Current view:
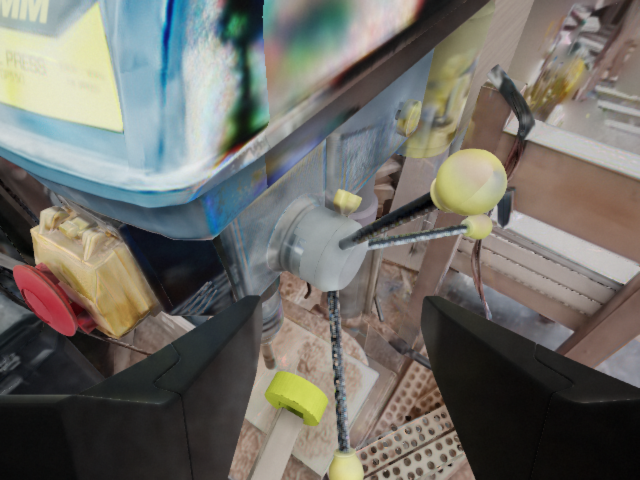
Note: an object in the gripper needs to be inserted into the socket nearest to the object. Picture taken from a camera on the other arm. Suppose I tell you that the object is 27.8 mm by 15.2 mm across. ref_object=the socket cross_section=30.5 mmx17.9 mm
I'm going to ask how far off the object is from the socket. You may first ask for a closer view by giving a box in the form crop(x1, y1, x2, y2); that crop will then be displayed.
crop(180, 340, 320, 480)
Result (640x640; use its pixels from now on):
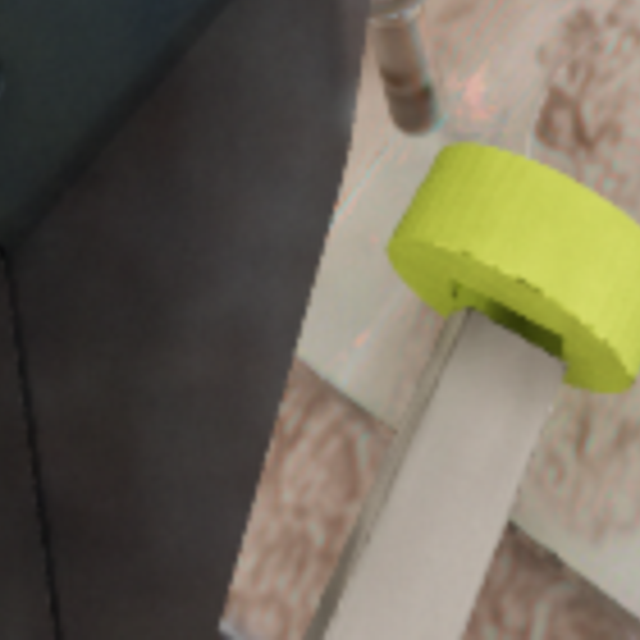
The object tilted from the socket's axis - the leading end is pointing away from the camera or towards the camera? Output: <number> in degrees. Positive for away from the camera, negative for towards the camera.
2
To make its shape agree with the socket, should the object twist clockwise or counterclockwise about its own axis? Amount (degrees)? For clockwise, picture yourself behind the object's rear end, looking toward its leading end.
Counterclockwise, 24°
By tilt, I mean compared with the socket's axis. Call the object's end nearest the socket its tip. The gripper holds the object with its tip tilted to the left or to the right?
The tip is tilted to the left.
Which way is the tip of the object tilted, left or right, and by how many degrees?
Left, 4 degrees
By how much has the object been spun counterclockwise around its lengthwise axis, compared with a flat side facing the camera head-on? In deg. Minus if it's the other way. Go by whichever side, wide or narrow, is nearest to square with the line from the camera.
-17
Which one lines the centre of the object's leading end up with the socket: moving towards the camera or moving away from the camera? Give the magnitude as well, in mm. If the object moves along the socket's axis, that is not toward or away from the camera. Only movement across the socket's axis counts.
Unclear from this view: somewhere between 13.0 mm towards and 5.0 mm away. A closer look or another angle would help.
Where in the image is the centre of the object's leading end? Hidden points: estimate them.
(508, 339)
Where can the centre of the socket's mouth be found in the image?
(506, 318)
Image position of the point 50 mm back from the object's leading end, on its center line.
(414, 562)
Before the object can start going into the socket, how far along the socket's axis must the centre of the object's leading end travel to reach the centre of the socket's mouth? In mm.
3.8 mm
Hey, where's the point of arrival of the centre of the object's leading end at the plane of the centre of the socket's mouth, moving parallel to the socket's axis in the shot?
(515, 324)
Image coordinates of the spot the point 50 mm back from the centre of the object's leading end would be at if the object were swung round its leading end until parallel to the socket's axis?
(399, 555)
